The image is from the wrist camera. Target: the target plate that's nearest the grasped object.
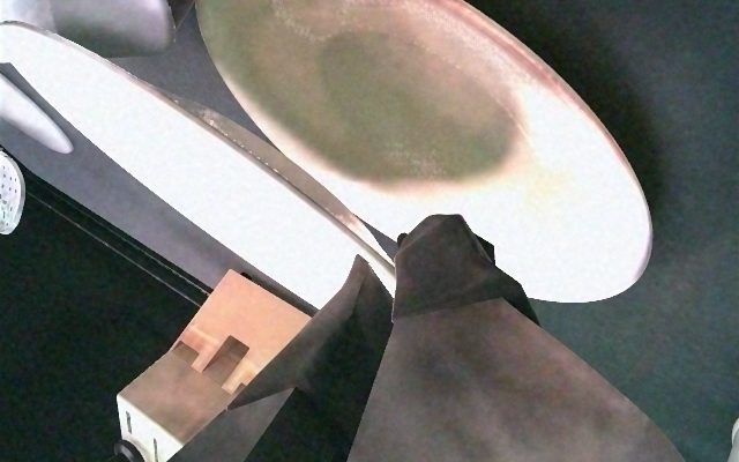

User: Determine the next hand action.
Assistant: Swing the grasped object's rear end 4 degrees toward the camera, pivoting on its leading end. Shift the grasped object 16.0 mm right. Then guide it straight in.

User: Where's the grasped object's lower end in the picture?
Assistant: [272, 186]

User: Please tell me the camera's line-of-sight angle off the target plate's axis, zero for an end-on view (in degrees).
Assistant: 66 degrees

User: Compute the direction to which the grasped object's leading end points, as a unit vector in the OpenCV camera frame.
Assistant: [0.56, -0.80, 0.23]

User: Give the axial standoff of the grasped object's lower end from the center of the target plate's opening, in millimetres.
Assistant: 20.5 mm

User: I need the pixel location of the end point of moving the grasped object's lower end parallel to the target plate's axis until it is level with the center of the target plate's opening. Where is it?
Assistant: [335, 104]

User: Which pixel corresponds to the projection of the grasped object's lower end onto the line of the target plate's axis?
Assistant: [342, 238]
